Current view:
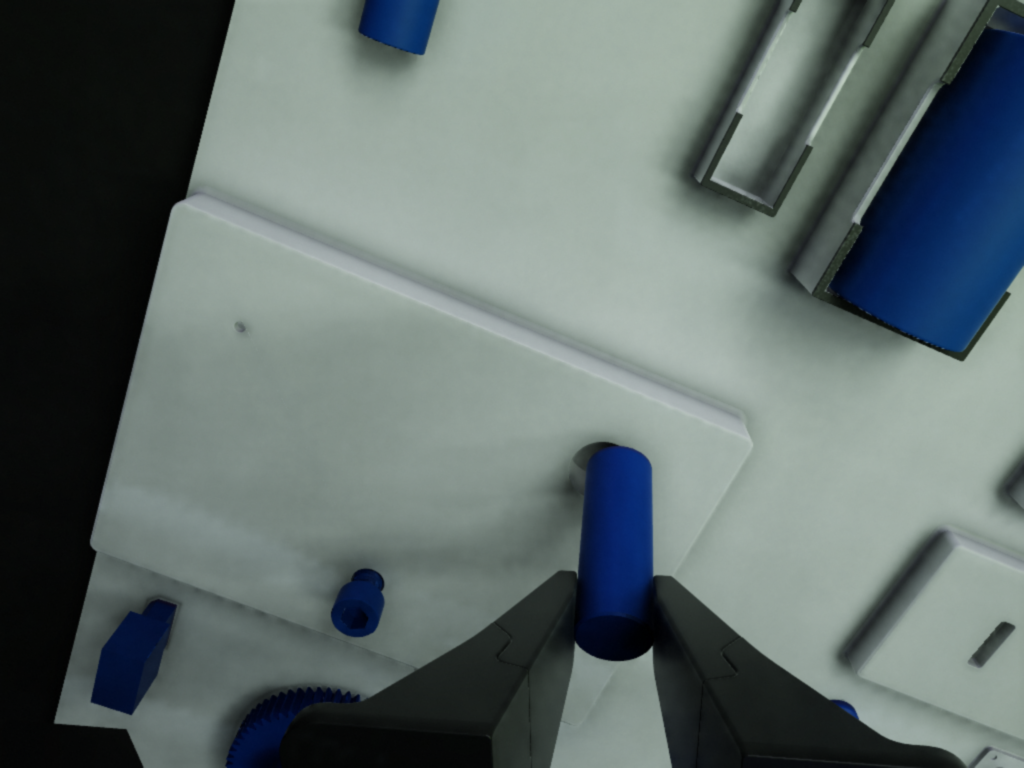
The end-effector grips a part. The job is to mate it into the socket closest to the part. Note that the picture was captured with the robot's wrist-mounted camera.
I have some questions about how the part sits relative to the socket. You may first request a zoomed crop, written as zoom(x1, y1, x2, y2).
zoom(460, 400, 770, 710)
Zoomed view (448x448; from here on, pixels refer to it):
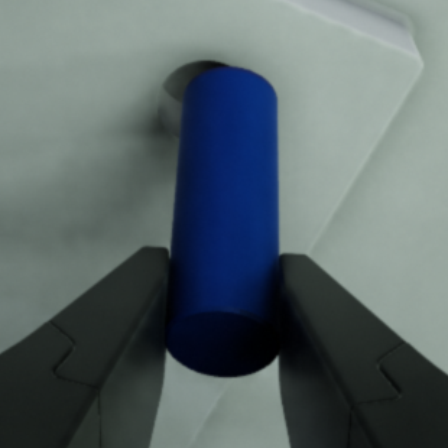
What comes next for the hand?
Swing the part's tail end 6° right and 14° towards the camera, pivoting on its leading end. Move the part 4.3 mm left and 3.0 mm away from the camera. Then slide it straight in.
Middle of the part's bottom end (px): (229, 99)
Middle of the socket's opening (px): (205, 103)
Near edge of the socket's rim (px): (200, 61)
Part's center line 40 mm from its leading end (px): (223, 291)
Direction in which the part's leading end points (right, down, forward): [0.13, -0.61, 0.78]
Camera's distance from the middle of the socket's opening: 21.0 cm
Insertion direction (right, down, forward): [0.06, -0.39, 0.92]
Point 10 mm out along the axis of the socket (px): (207, 133)
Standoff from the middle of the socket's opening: 4.6 mm
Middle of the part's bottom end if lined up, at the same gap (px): (206, 117)
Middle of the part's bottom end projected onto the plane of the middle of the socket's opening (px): (228, 86)
